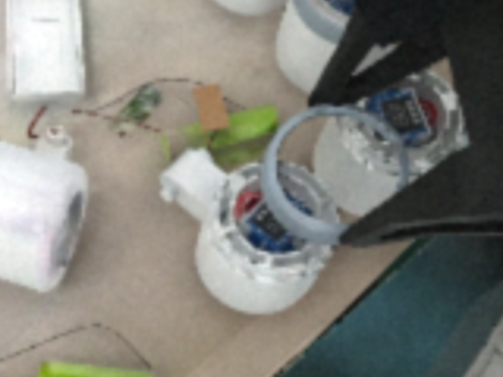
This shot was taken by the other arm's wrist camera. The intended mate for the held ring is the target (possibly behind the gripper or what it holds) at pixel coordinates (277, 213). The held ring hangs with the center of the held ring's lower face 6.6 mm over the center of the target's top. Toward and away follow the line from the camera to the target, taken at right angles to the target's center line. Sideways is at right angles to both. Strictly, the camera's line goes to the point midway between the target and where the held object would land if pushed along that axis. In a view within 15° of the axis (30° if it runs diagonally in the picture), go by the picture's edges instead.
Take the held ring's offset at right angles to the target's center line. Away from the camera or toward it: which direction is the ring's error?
Away from the camera.

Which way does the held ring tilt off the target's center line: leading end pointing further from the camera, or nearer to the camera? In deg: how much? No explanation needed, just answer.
further, 7 degrees

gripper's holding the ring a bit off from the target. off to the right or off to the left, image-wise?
to the right

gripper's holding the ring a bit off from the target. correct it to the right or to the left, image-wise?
to the left
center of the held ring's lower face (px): (332, 177)
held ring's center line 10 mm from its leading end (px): (337, 167)
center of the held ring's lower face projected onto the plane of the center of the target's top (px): (327, 185)
